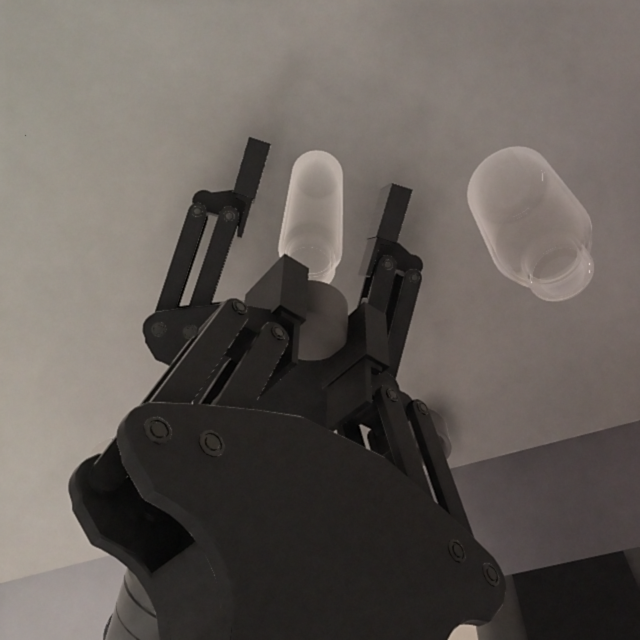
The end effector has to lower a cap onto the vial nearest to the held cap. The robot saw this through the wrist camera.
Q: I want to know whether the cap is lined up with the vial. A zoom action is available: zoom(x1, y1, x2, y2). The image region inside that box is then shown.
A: zoom(250, 230, 380, 360)
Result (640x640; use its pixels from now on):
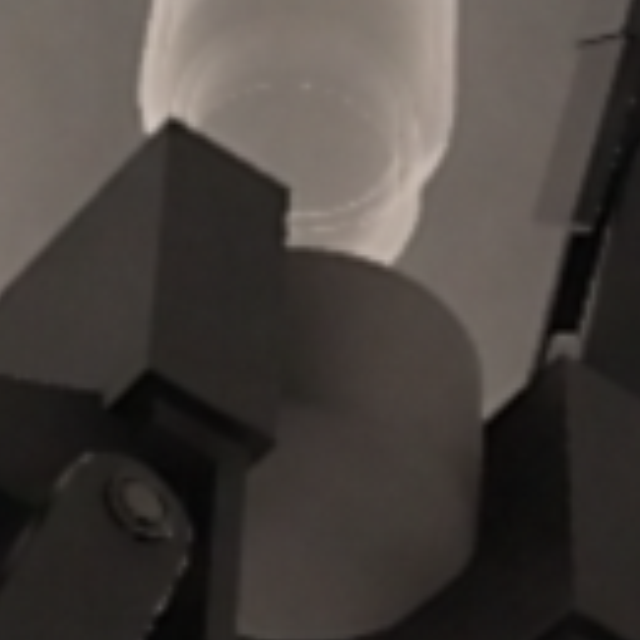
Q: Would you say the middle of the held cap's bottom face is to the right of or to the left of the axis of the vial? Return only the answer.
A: Right
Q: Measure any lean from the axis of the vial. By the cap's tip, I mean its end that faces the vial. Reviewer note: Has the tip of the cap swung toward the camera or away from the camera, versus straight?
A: The tip has swung 14° toward the camera.
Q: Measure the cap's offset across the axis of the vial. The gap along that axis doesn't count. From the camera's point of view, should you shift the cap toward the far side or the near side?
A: The near side
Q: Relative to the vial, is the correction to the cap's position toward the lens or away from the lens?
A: Toward the lens
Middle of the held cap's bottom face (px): (302, 368)
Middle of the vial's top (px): (286, 199)
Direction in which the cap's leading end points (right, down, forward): [0.06, -0.73, 0.68]
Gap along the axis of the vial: 18.1 mm
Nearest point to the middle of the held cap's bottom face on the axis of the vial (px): (272, 354)
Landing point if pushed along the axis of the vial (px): (314, 213)
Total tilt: 14°
